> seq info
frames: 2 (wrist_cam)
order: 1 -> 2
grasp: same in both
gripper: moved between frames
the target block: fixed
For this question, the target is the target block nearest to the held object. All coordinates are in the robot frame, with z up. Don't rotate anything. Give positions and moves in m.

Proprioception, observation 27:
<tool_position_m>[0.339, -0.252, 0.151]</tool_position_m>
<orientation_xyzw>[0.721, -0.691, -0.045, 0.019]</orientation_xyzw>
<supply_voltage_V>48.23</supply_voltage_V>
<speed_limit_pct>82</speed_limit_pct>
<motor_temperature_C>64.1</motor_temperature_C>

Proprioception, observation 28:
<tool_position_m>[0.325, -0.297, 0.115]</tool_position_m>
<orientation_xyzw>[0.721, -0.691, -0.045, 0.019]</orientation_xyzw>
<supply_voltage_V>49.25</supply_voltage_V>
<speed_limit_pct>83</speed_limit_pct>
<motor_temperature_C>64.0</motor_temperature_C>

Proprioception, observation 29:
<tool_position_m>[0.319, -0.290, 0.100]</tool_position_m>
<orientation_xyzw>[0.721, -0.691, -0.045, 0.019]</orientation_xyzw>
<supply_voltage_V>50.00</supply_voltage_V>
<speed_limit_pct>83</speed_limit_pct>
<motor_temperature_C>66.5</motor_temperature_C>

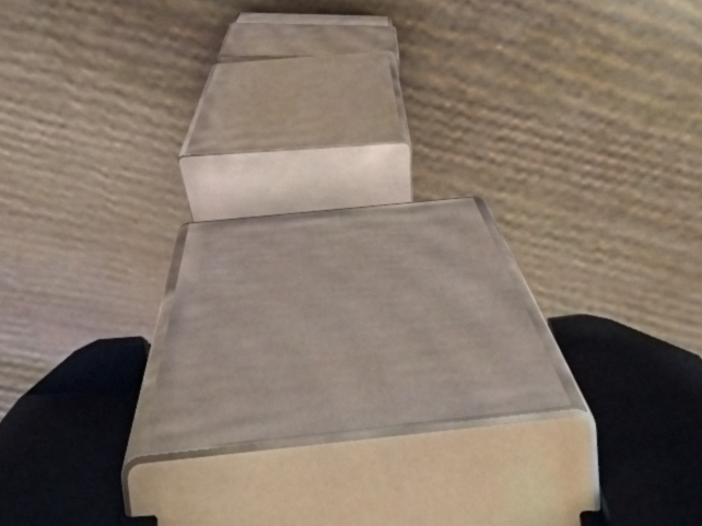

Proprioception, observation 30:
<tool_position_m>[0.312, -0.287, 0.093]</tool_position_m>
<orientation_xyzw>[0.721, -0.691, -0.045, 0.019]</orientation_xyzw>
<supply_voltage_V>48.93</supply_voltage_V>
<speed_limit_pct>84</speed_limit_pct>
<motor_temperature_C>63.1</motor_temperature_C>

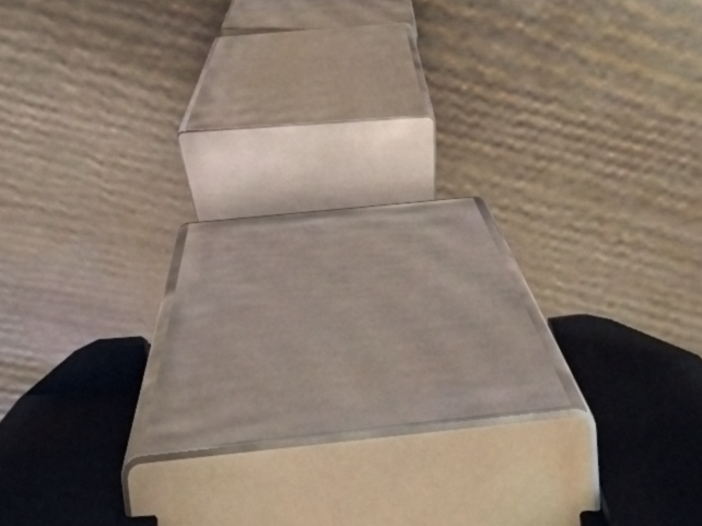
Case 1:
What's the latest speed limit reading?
84%
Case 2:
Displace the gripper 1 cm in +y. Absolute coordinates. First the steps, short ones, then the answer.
Now at [0.312, -0.287, 0.093]
Move by [0.000, 0.010, 0.000]
x: 0.312 + 0.000 = 0.312
y: -0.287 + 0.010 = -0.277
z: 0.093 + 0.000 = 0.093
Answer: [0.312, -0.277, 0.093]
